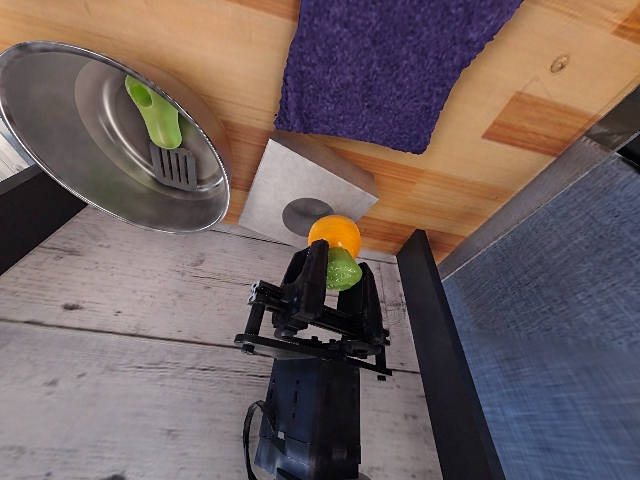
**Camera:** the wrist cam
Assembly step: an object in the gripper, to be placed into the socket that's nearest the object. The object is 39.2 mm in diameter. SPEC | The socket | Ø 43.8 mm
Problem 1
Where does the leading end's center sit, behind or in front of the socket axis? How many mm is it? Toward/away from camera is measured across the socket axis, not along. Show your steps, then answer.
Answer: Leading end at (333, 232), socket at (308, 219)
Gap along the axis ≈ 9.5 mm
Pushed straight in, it lands at (333, 223)
Its miss has a component of 2.7 px away from the viewer
Scale that way ≈ 0.89 px/mm
Offset = 2.7 / 0.89 = 3.0 mm
Final answer: 3.0 mm behind

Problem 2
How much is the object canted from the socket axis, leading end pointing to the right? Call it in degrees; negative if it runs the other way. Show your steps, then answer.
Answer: Leading end at (333, 232)
50 mm back along its center line: (338, 284)
If it were straight, that would be at (331, 288)
The difference has a component of 6.1 px to the right
At about 1.58 px/mm, that's 6.1 / 1.58 = 3.9 mm
Its back end leans asin(3.9 / 50) = 4° that way, so its leading end points to the left
Final answer: -4

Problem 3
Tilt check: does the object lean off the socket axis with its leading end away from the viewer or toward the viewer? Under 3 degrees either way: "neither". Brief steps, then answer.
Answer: If it were straight, the object would be seen about 46° from end-on
It's seen about 41° from end-on
Its back end leans 46 - 41 = 5° toward the viewer, so its leading end points away from the viewer
Final answer: away
